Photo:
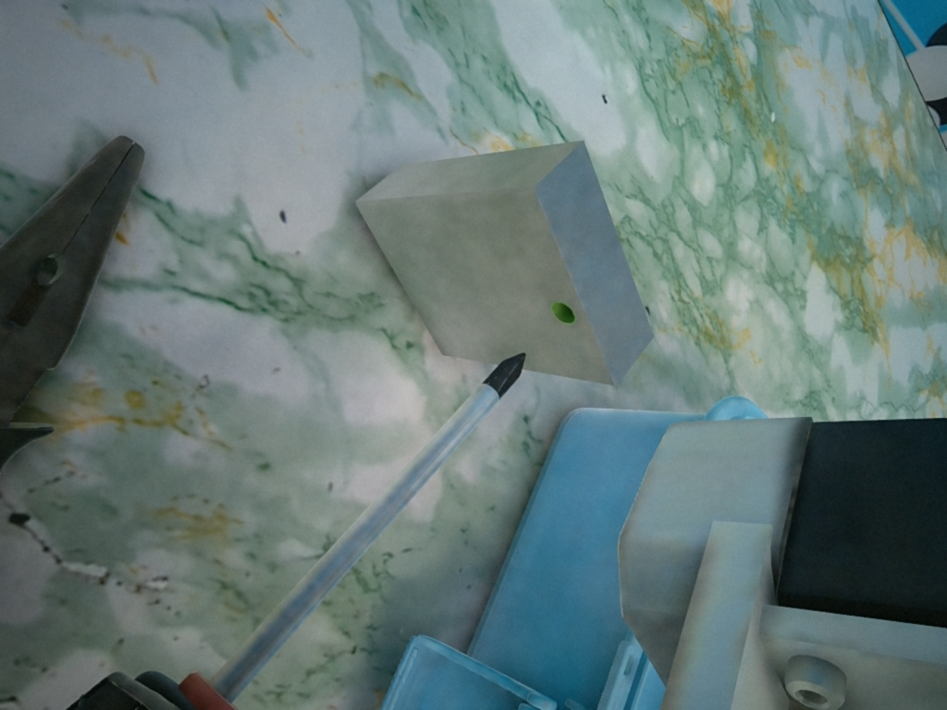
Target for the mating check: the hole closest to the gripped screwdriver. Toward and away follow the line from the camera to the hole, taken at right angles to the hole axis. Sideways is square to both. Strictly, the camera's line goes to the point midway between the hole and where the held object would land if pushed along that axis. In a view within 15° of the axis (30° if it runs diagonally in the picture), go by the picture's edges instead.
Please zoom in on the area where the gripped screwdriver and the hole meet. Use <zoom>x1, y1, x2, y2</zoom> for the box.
<zoom>450, 260, 600, 410</zoom>
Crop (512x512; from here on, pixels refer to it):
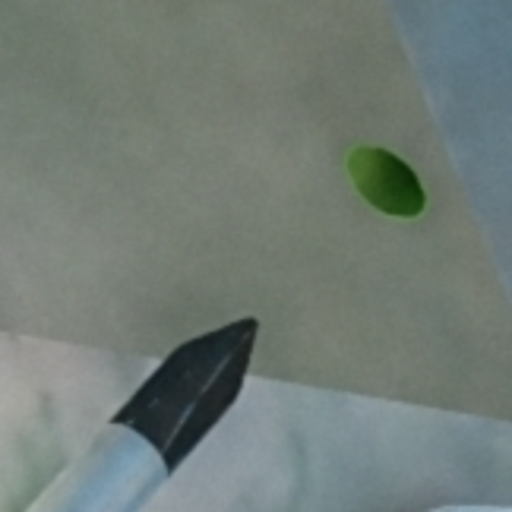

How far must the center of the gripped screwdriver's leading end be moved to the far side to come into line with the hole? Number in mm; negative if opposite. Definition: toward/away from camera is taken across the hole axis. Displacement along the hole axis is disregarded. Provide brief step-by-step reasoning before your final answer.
Leading end at (253, 321), hole at (386, 182)
Gap along the axis ≈ 12.4 mm
Pushed straight in, it lands at (343, 219)
Its miss has a component of 55.7 px to the far side
Scale that way ≈ 7.56 px/mm
Offset = 55.7 / 7.56 = 7.4 mm
Answer: -7.4

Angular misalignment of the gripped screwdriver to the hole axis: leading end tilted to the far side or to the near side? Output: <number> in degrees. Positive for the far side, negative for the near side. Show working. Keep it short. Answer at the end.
If it were straight, the gripped screwdriver would be seen about 59° from end-on
It's seen about 58° from end-on
Its tail end leans 59 - 58 = 1° to the near side, so its leading end points to the far side
Answer: 1
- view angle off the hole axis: 54°
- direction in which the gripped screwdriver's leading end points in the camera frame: [0.61, -0.63, 0.48]
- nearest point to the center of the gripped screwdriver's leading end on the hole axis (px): (293, 287)
